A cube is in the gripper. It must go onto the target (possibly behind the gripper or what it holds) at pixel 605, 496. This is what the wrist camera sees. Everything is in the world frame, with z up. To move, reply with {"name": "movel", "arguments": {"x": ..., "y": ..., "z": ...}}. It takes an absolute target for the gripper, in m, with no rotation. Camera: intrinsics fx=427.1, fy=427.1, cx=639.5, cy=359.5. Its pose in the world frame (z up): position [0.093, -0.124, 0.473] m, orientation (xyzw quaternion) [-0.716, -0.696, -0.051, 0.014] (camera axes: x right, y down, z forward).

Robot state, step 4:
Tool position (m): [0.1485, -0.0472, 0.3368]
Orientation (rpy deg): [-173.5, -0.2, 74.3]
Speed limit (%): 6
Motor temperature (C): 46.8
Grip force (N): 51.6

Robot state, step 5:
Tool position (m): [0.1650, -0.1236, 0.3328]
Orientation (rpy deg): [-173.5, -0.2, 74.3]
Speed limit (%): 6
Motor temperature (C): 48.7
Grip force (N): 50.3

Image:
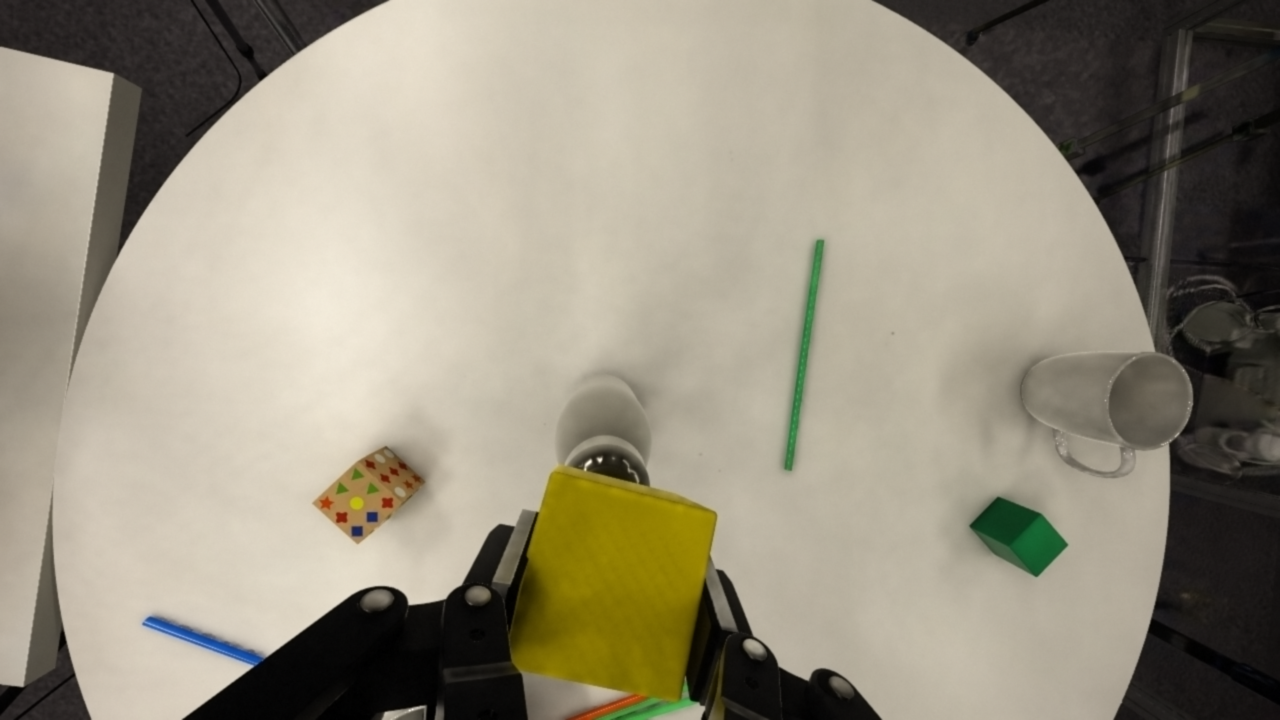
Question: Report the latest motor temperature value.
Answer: 48.7 C

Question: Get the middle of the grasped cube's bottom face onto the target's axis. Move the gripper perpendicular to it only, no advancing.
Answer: {"name": "movel", "arguments": {"x": 0.1582, "y": -0.1218, "z": 0.3328}}

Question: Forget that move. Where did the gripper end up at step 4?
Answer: [0.1485, -0.0472, 0.3368]
